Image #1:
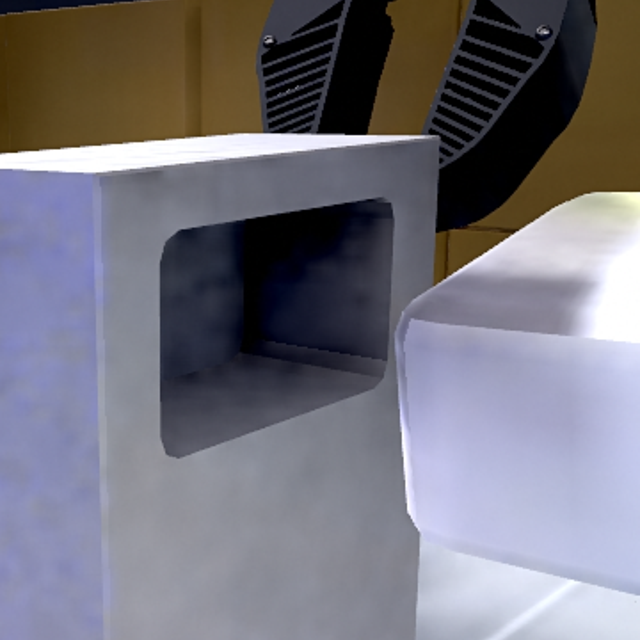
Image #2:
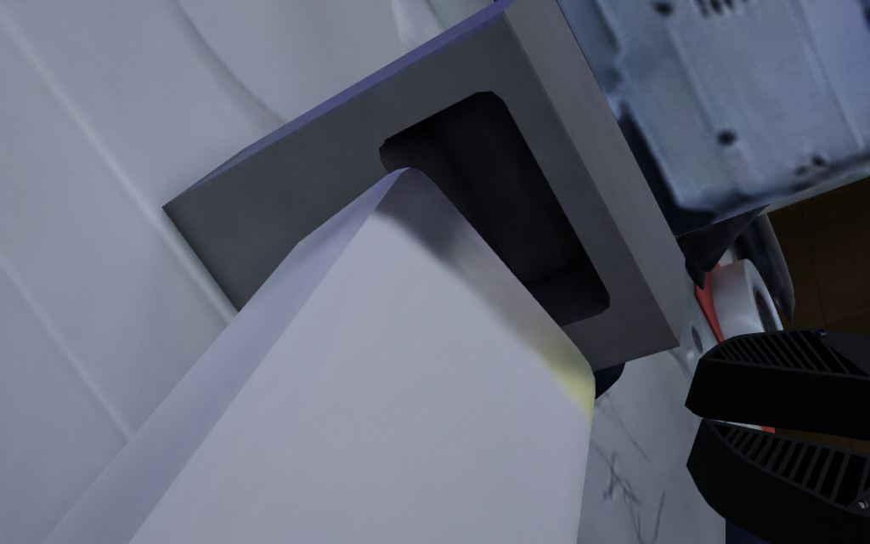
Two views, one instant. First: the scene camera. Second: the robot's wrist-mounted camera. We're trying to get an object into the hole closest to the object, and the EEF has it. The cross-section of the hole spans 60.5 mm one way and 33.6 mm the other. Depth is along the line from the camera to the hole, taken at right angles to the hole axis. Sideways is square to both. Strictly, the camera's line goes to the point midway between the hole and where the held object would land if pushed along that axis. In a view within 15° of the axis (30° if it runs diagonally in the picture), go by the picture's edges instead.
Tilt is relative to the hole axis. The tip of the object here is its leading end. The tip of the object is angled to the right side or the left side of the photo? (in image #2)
It is angled to the left side.

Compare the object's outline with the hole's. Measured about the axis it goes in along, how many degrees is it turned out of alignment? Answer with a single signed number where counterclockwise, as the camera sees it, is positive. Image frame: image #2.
+9.8 degrees
